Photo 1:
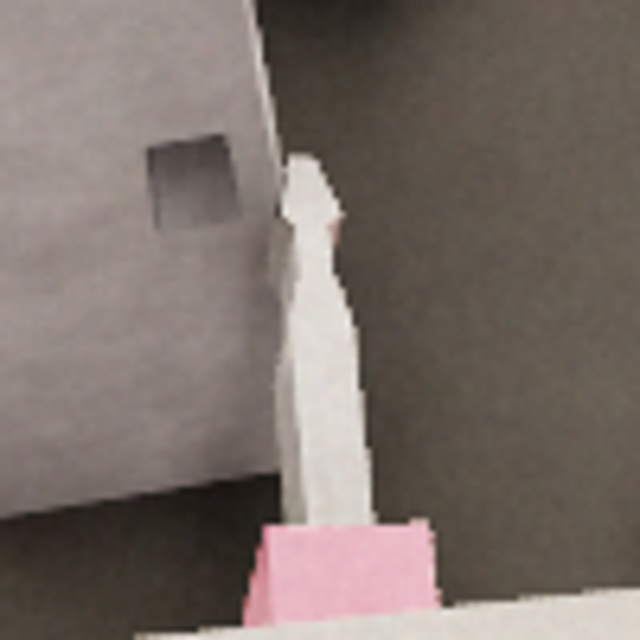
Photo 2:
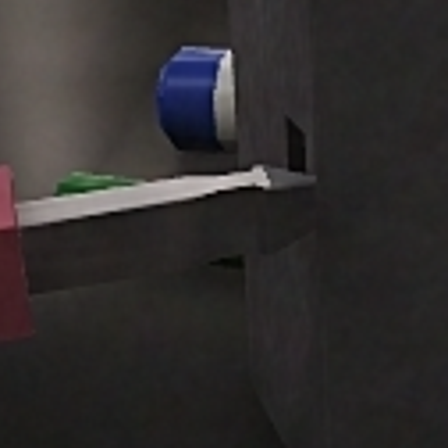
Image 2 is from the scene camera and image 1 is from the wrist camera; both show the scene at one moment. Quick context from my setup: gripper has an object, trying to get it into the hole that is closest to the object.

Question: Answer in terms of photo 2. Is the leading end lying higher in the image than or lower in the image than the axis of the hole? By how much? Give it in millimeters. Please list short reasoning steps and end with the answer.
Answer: Leading end at (316, 202), hole at (296, 169)
Gap along the axis ≈ 0.5 mm
Pushed straight in, it lands at (320, 201)
Its miss has a component of 35.3 px toward the bottom of the picture
Scale that way ≈ 8.23 px/mm
Offset = 35.3 / 8.23 = 4.3 mm
=> Lower, 4.3 mm

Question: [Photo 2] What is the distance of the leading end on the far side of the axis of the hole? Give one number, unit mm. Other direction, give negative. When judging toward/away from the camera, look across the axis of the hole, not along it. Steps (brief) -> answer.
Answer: Photo 2: leading end at (316, 202), hole at (296, 169)
Photo 1: leading end at (296, 179), hole at (190, 185)
Let g be the gap along the axis, d the offset away from photo 2's camera, and s the offset downward in photo 2
s ≈ 4.3 mm
In photo 2 it looks -1.6 mm out along the axis: 0.96 g + 0.29 d = -1.6
In photo 1 it looks 8.5 mm across the axis (right is positive): -0.89 d + 0.46 s = 8.5
Solving: g = 0.5 mm, d = -7.3 mm
=> -7.3

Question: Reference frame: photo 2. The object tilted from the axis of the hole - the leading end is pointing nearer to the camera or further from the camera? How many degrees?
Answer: Nearer, 3°

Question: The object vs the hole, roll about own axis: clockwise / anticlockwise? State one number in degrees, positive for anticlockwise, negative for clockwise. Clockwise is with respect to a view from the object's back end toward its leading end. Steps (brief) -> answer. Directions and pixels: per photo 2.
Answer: Across its leading end, its midline runs from (315, 227) to (316, 176)
Matched to the hole, that would run from (317, 231) to (314, 172)
So it's rolled about 13° clockwise
=> -13
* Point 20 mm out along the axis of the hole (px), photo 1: (219, 396)
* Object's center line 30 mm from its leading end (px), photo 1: (327, 509)
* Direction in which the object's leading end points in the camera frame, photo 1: [-0.08, -0.86, 0.50]
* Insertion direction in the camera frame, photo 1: [-0.13, -0.85, 0.51]
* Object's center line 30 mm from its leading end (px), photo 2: (67, 242)
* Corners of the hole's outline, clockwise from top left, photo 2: (285, 114), (304, 133), (308, 226), (289, 203)
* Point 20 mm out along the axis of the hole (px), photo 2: (142, 194)
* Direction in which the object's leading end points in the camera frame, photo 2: [0.98, -0.14, 0.13]
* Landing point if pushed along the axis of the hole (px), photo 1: (295, 173)

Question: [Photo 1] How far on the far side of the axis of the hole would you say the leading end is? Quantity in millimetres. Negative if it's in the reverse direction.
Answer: +0.6

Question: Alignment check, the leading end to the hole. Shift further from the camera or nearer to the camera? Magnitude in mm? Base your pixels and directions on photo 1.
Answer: Nearer, 0.6 mm

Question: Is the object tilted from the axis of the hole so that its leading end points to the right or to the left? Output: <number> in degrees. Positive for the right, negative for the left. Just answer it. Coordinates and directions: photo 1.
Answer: +3

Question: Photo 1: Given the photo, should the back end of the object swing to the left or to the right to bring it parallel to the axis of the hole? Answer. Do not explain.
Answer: Right
